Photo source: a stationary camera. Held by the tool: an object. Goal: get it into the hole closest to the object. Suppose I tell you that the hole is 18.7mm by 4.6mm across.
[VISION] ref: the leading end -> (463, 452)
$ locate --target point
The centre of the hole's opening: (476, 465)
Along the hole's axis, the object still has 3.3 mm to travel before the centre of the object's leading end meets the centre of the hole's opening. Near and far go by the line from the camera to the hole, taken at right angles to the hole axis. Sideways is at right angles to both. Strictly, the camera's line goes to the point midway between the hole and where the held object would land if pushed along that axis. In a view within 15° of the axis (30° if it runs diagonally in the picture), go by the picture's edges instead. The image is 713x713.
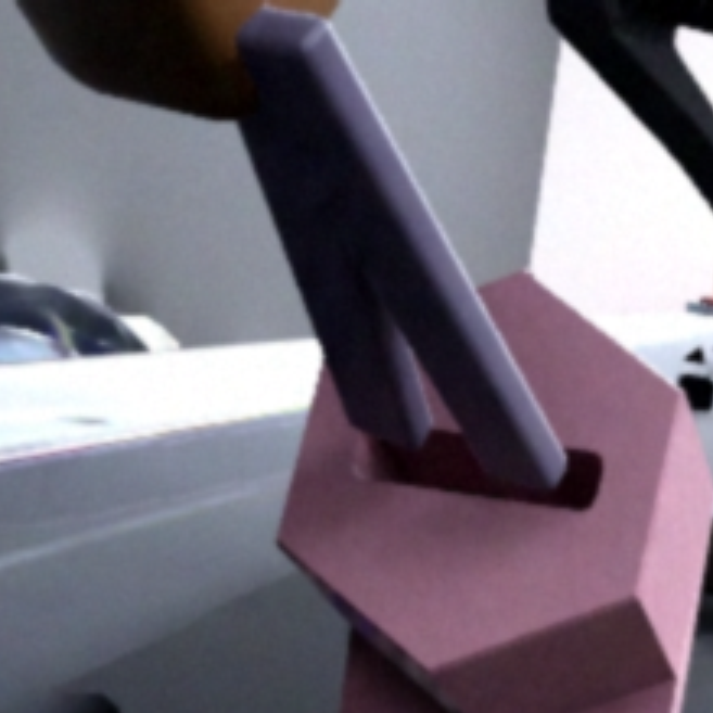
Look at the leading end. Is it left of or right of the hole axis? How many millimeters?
left, 0.4 mm
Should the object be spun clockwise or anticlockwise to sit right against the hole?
anticlockwise
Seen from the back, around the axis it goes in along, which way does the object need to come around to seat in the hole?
Counterclockwise
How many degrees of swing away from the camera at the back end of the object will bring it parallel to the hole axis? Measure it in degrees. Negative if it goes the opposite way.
-12
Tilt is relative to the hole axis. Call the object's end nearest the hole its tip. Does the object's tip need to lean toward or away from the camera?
It needs to lean away from the camera.
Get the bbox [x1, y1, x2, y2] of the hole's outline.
[349, 419, 606, 512]
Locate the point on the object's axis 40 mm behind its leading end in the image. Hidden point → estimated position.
(245, 42)
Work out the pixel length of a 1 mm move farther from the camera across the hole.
12.5
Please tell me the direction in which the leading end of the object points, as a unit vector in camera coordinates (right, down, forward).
[0.22, 0.43, 0.88]
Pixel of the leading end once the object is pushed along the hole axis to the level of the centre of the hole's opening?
(473, 470)
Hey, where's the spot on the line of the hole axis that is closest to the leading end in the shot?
(466, 448)
